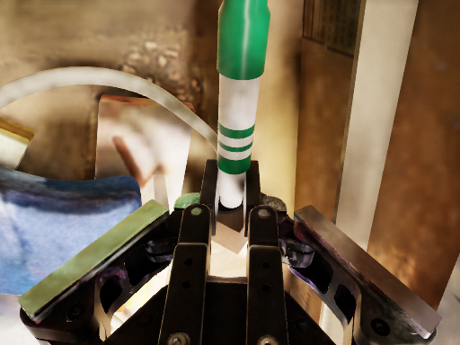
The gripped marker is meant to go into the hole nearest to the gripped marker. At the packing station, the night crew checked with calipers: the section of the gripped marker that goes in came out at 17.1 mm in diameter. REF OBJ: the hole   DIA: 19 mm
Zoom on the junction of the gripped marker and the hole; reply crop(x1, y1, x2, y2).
crop(170, 80, 330, 240)
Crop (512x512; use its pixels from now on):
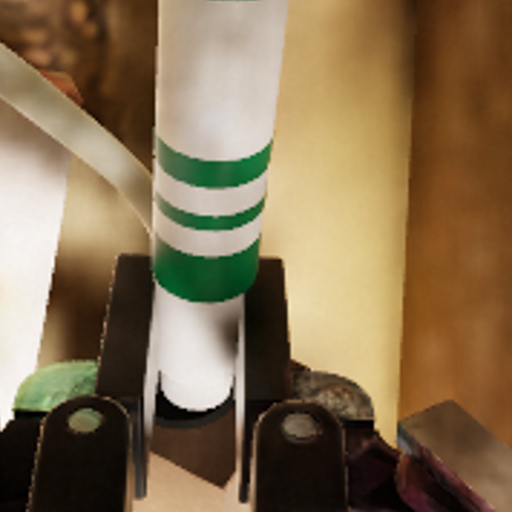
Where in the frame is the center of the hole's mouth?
(179, 380)
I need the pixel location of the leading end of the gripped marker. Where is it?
(195, 382)
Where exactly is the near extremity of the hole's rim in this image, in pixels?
(178, 421)
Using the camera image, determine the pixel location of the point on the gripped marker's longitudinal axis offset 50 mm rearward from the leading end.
(211, 163)
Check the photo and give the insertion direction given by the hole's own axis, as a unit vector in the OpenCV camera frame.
[-0.03, 0.71, 0.70]
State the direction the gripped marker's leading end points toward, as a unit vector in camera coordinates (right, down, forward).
[-0.05, 0.72, 0.70]
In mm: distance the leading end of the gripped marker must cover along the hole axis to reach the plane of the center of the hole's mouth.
1.9 mm
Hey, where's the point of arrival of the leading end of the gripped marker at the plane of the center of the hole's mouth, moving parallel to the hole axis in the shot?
(195, 389)
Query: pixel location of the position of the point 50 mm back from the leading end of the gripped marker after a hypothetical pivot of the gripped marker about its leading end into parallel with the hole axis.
(205, 165)
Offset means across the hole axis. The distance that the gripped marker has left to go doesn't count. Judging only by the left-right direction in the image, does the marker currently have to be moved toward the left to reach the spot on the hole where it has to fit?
Yes
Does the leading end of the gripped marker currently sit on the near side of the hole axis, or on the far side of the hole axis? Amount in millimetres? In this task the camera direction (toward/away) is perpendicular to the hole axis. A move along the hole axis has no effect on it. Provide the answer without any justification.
near side, 1.9 mm
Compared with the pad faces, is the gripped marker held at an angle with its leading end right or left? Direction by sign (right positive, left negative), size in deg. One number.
-2
